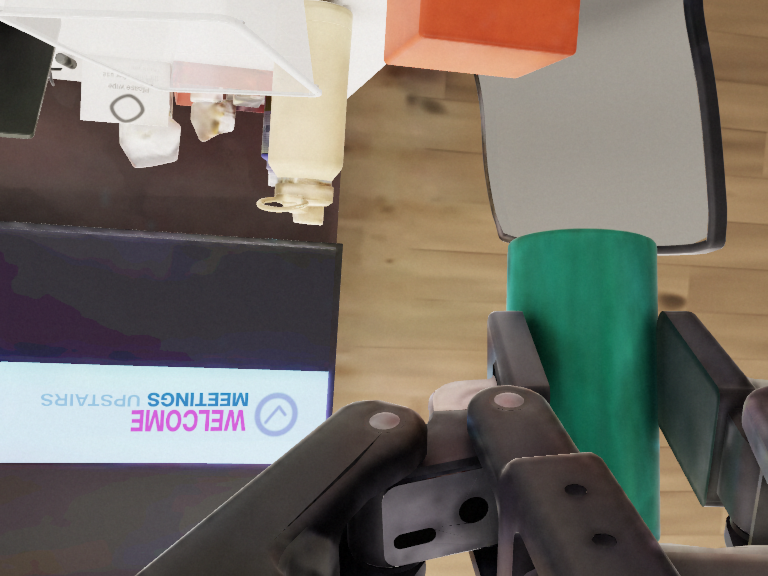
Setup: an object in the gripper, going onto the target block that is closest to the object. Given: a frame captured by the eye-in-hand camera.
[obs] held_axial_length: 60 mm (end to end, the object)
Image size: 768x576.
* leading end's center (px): [580, 243]
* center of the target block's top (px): [473, 61]
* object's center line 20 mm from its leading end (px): [580, 337]
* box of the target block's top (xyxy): [381, 36, 577, 80]
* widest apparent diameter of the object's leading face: 149 px
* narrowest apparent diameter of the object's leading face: 31 px
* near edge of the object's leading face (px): [586, 226]
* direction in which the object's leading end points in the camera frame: [0.04, -0.99, 0.16]
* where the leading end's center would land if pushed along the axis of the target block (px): [593, 81]

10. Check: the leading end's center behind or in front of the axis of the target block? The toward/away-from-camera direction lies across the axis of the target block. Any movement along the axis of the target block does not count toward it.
behind

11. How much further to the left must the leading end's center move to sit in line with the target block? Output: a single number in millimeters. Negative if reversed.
24.2

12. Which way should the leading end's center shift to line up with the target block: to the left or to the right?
left

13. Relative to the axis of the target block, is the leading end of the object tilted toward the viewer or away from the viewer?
away

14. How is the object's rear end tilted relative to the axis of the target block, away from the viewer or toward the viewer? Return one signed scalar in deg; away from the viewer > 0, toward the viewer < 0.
-13

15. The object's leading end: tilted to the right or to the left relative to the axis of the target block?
left

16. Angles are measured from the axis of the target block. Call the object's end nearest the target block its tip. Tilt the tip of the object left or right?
Right
